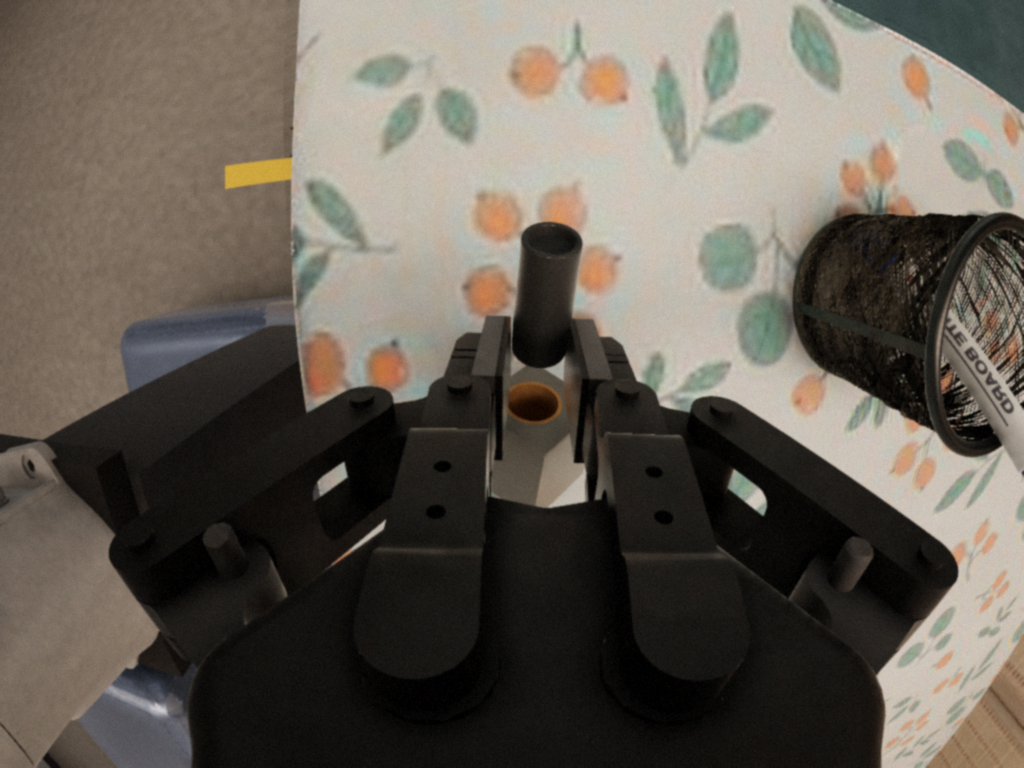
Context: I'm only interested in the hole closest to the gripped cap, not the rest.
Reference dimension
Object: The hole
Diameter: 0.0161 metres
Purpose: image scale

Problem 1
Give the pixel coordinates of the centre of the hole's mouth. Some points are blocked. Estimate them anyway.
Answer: [532, 402]

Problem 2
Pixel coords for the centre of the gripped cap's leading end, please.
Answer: [539, 347]

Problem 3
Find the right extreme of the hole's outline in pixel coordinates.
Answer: [558, 405]

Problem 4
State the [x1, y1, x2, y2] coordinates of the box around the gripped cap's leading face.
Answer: [511, 327, 566, 368]

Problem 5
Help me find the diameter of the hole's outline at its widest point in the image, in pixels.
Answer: 51

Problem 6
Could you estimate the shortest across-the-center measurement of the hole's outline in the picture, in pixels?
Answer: 36

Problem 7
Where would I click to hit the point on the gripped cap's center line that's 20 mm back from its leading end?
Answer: [545, 294]

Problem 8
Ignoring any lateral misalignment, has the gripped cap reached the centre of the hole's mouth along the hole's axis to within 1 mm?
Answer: No

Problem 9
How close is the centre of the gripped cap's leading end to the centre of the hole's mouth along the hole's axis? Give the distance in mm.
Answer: 23.4 mm

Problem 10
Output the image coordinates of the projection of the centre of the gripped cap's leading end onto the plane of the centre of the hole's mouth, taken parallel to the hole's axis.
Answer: [531, 406]

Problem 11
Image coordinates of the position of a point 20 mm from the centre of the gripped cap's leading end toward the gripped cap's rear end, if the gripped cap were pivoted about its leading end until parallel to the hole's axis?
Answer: [547, 286]

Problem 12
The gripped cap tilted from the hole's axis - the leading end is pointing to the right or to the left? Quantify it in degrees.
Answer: 0°

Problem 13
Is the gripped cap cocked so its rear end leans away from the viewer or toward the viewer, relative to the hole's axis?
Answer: Toward

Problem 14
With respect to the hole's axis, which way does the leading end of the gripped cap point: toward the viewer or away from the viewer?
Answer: Away

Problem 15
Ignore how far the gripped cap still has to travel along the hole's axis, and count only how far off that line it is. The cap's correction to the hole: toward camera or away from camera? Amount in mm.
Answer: Away from camera, 2.0 mm.
